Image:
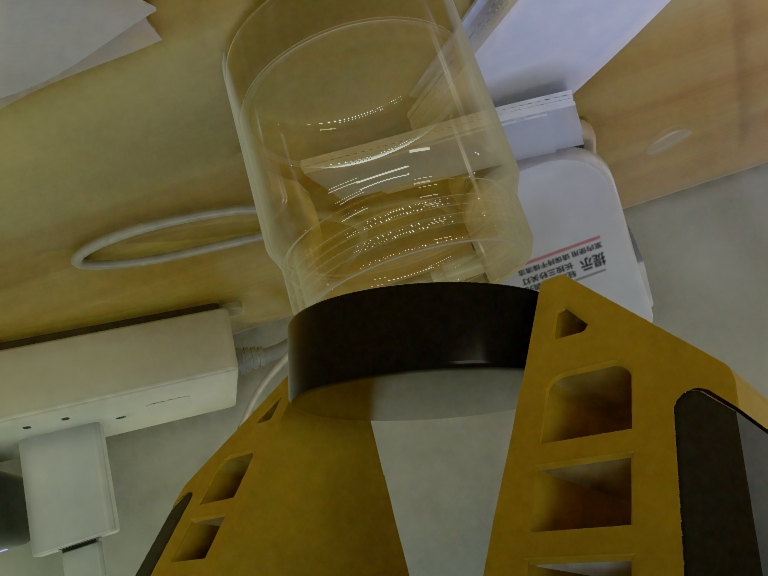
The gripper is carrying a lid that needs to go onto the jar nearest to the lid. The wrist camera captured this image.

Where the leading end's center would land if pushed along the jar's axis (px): (416, 290)
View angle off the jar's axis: 74°

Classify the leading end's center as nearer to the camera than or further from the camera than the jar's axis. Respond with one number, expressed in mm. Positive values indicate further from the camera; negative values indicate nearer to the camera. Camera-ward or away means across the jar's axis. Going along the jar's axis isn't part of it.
-0.1
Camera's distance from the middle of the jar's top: 11.7 cm
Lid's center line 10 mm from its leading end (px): (431, 378)

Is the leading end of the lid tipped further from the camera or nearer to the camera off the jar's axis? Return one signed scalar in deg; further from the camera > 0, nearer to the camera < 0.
4

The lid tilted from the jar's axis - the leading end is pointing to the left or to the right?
Right

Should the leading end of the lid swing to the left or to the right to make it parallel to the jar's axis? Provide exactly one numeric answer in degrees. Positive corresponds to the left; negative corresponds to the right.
12
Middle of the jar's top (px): (416, 290)
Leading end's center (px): (426, 323)
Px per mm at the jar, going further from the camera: 1.5
